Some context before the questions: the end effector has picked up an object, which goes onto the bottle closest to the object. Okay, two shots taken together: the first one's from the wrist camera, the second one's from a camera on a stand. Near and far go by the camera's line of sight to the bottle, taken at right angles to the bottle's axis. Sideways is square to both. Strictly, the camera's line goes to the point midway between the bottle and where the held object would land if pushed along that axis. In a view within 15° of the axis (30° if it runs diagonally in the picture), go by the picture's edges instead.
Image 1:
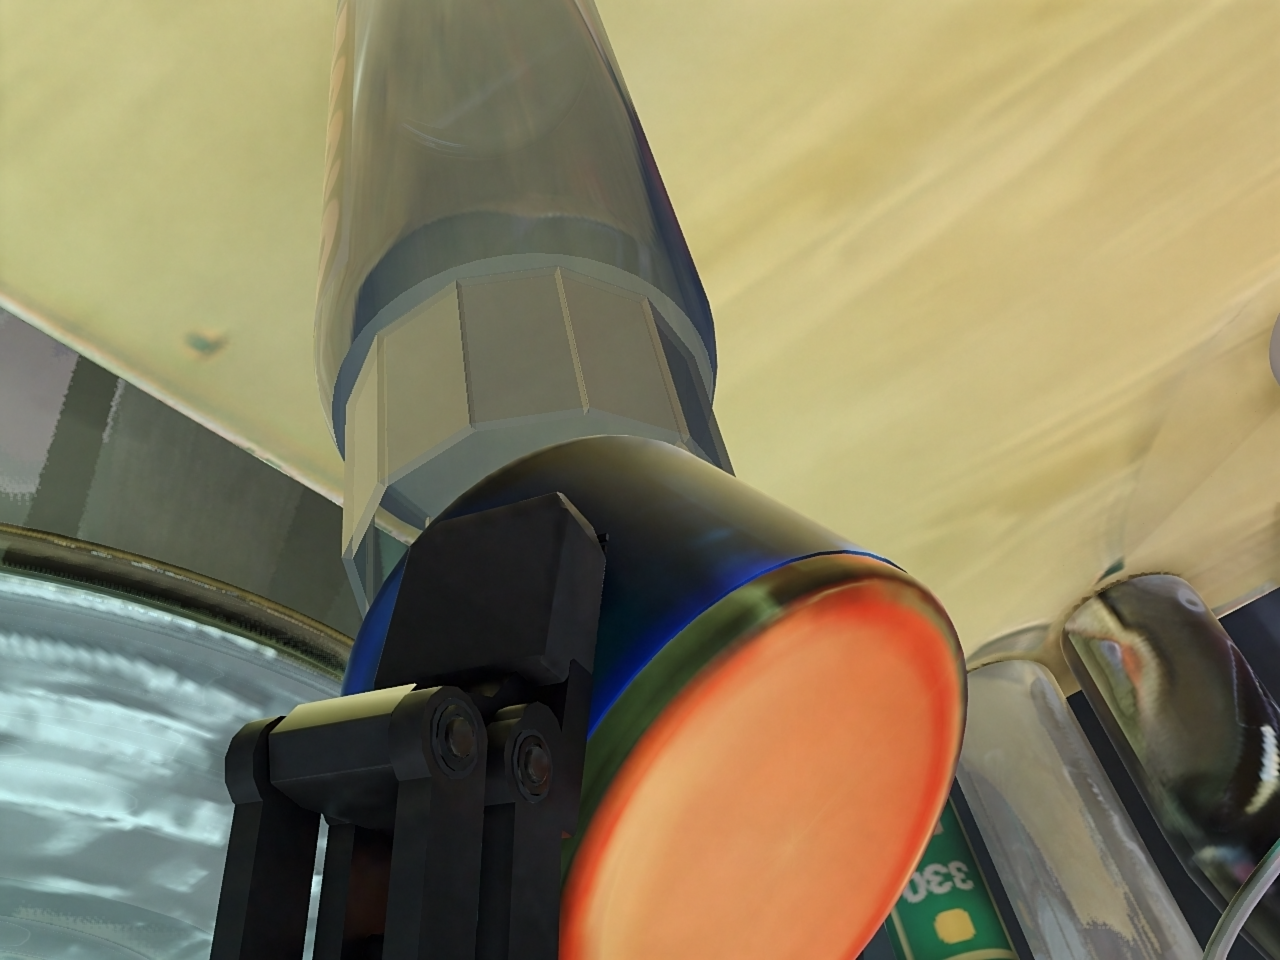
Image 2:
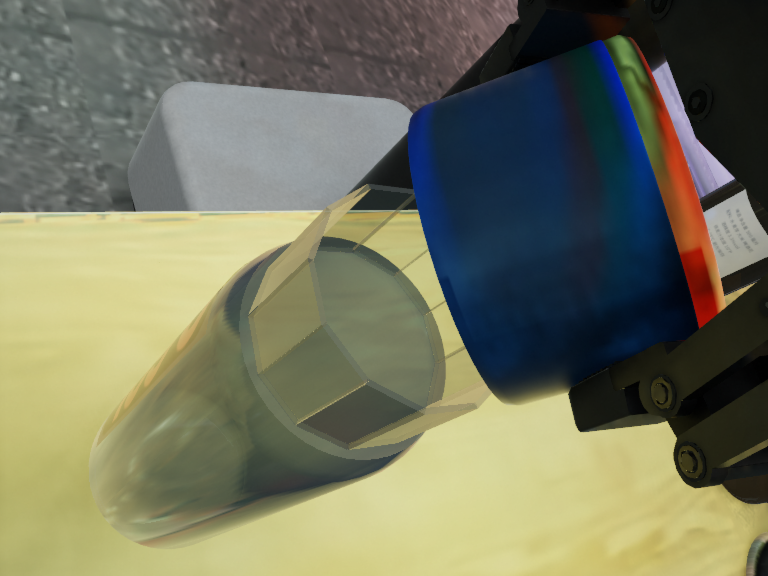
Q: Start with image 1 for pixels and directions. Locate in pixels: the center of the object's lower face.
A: (564, 664)
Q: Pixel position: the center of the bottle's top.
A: (551, 561)
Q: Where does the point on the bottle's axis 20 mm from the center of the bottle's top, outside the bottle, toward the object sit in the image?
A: (569, 677)
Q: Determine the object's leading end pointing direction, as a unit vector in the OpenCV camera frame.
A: [-0.62, -0.33, 0.71]
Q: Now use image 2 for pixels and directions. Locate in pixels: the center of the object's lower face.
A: (469, 256)
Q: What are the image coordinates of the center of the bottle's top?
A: (421, 292)
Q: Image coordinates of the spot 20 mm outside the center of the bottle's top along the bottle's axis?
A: (477, 253)
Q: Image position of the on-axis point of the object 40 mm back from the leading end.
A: (671, 191)
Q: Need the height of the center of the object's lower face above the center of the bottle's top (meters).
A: 0.018 m
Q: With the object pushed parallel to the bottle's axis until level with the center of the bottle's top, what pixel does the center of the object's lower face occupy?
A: (420, 291)
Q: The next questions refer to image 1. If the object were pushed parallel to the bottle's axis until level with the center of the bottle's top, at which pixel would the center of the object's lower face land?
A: (548, 562)
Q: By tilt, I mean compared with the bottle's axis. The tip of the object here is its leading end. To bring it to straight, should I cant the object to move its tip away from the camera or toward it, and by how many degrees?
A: Tip toward the camera, 15°
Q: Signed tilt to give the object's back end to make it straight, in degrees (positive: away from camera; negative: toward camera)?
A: +15°
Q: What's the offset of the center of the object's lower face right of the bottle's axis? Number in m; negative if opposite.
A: 0.000
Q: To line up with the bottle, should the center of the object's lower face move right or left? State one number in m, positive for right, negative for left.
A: 0.000
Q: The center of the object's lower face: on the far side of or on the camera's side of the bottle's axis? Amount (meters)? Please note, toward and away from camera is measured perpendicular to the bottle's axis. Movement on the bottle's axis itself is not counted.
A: 0.000 m
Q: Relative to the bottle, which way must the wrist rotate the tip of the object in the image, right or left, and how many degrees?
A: Right, 30 degrees
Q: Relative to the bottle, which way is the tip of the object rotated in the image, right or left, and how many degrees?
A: Left, 30 degrees
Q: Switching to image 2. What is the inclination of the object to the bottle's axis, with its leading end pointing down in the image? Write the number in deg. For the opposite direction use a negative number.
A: -17
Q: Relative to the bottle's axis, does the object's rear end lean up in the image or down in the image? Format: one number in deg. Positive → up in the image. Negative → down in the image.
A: -17
